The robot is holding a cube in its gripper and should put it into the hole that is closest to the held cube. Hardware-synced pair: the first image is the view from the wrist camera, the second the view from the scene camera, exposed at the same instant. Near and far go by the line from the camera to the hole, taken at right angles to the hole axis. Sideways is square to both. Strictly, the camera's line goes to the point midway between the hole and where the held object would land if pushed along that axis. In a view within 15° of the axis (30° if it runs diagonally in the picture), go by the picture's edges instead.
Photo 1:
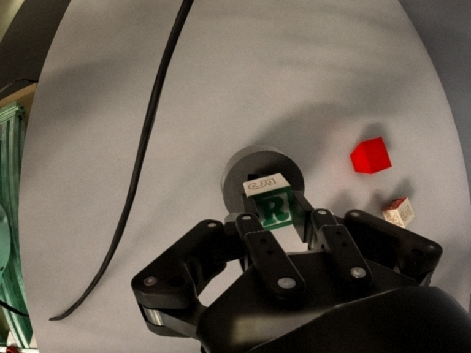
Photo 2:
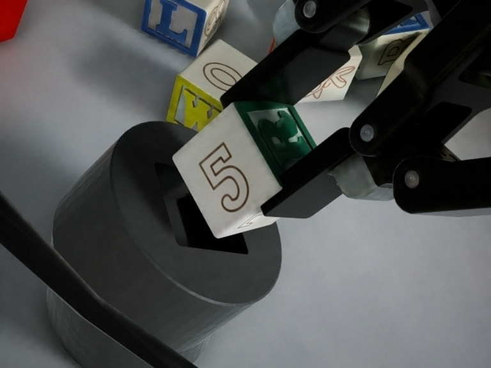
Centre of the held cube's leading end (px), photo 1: (265, 194)
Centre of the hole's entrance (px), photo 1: (264, 192)
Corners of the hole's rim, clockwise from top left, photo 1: (247, 173), (285, 175), (280, 209), (244, 209)
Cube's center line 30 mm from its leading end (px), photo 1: (272, 210)
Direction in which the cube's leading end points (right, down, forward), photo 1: [-0.04, -0.28, 0.96]
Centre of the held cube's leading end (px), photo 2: (222, 191)
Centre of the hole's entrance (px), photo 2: (201, 208)
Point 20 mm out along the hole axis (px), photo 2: (239, 176)
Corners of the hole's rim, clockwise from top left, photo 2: (153, 161), (223, 175), (249, 254), (177, 246)
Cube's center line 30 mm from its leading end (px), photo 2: (284, 141)
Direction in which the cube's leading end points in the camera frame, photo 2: [-0.64, 0.51, 0.57]
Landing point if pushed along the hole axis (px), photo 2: (197, 212)
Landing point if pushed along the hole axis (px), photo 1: (262, 189)

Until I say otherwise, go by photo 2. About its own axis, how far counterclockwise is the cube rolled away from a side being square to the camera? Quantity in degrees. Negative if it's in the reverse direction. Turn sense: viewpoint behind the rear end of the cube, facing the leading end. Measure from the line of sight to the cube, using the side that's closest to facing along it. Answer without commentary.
-16

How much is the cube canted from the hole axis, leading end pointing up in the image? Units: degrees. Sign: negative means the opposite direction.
1

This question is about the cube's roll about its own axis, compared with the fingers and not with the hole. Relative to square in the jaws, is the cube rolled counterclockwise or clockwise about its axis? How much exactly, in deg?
Counterclockwise, 13 degrees

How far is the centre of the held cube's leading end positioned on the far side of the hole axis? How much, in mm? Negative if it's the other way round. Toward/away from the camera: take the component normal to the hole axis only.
-3.4

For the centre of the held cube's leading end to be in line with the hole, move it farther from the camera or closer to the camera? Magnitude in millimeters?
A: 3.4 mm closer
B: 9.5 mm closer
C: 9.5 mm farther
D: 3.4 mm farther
D

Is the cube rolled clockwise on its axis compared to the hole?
No
